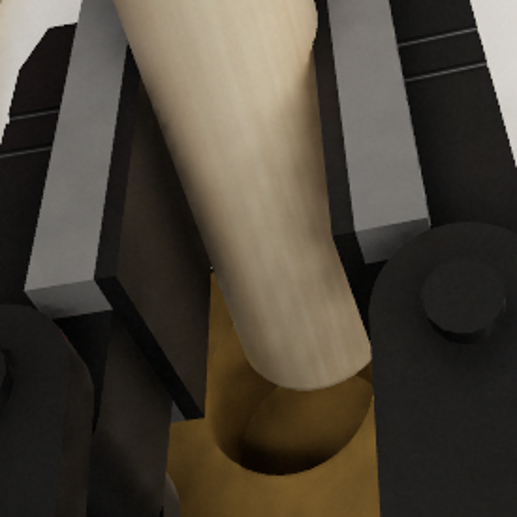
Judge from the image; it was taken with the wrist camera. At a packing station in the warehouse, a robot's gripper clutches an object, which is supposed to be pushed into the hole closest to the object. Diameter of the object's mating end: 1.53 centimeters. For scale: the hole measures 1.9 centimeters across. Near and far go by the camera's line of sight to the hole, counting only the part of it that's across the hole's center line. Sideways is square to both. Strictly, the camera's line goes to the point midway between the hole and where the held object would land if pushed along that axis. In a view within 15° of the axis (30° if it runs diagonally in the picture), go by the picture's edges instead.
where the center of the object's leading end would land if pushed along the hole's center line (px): [335, 375]
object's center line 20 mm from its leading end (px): [272, 184]
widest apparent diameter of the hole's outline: 184 px
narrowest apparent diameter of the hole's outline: 162 px
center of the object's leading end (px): [317, 332]
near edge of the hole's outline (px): [322, 463]
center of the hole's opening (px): [288, 382]
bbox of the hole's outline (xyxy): [202, 300, 374, 475]
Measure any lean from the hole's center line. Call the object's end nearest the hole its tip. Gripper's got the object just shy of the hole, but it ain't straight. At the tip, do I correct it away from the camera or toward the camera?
Away
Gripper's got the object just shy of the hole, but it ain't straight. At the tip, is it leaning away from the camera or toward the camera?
Toward
